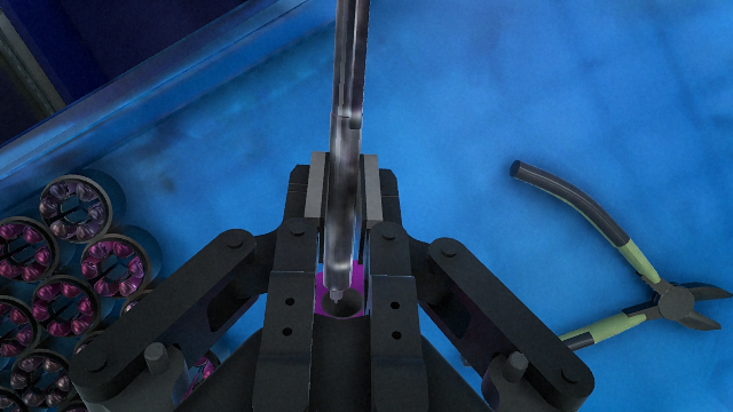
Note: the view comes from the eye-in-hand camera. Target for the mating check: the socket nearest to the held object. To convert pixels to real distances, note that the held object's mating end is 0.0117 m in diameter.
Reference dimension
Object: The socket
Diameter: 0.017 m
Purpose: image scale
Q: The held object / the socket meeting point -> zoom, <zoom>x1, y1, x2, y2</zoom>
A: <zoom>270, 200, 400, 330</zoom>
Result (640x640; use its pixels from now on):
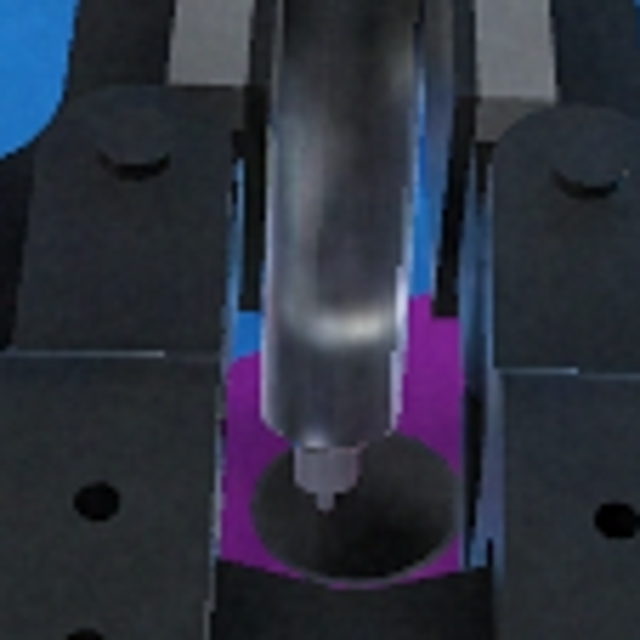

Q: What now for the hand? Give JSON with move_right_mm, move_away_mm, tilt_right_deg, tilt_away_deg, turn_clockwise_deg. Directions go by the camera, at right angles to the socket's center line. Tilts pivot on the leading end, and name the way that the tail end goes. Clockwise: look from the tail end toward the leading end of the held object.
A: {"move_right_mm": 2.9, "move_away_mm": 2.1, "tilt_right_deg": -4, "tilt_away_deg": -12, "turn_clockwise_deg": 0}

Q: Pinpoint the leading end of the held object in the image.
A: [323, 508]

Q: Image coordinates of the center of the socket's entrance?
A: [357, 504]

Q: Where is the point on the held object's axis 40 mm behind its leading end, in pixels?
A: [348, 91]

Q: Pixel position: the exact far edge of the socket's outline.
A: [355, 432]

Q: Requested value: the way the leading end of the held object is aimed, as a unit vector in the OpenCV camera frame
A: [-0.07, 0.90, 0.42]

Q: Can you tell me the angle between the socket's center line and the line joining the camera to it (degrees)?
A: 43°

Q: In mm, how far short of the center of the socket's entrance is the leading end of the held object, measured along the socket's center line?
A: 1.8 mm

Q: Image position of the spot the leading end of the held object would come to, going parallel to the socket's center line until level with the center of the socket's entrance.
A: [324, 523]
